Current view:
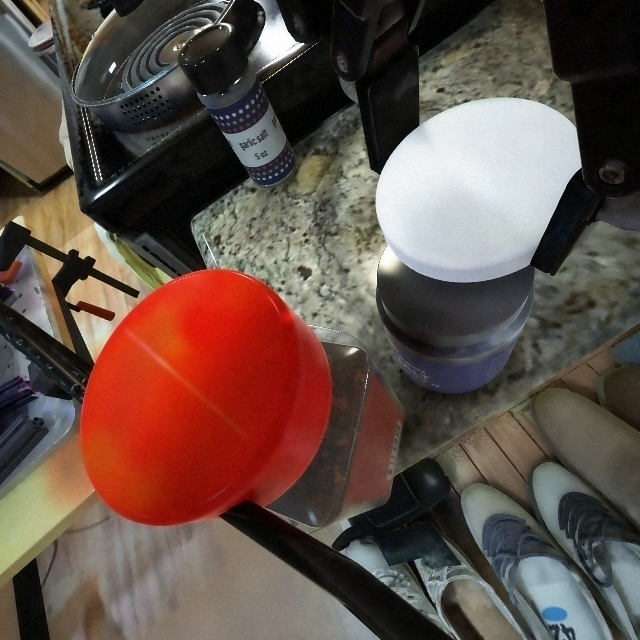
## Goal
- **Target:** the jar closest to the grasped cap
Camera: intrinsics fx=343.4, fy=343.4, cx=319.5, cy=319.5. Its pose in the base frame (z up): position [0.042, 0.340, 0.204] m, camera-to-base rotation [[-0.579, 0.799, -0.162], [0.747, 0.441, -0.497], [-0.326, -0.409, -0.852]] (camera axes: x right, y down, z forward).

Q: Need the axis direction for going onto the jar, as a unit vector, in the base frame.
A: [0.00, 0.00, -1.00]
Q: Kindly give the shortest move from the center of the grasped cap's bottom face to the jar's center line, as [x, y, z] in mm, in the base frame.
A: [19.1, 2.6, 0.0]
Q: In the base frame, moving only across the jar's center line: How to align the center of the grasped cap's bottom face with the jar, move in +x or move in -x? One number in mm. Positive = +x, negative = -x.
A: 19
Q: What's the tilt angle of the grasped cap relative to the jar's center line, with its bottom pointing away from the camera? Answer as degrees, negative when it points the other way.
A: 9
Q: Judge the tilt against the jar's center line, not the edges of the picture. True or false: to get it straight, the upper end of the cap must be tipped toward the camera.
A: False
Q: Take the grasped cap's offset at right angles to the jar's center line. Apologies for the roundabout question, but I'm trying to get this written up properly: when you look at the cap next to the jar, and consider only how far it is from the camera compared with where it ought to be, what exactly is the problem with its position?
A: It's too far from the camera
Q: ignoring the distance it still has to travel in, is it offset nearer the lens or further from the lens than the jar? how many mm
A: further from the lens, 18 mm
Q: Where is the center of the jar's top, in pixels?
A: (449, 267)
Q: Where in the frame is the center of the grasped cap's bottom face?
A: (470, 198)
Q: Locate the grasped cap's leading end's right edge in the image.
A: (581, 185)
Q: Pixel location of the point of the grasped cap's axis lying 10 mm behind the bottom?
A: (470, 181)
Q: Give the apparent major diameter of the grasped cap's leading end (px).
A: 204
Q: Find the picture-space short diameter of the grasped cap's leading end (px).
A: 156
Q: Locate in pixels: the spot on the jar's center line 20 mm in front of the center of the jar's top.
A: (449, 236)
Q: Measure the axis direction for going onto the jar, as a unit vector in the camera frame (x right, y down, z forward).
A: [0.33, 0.41, 0.85]
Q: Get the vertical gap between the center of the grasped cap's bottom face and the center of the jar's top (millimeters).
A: 18
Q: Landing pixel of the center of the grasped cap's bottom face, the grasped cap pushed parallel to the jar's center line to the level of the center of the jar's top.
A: (468, 229)
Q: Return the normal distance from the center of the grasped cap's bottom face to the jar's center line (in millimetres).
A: 19
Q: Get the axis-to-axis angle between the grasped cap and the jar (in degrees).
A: 9
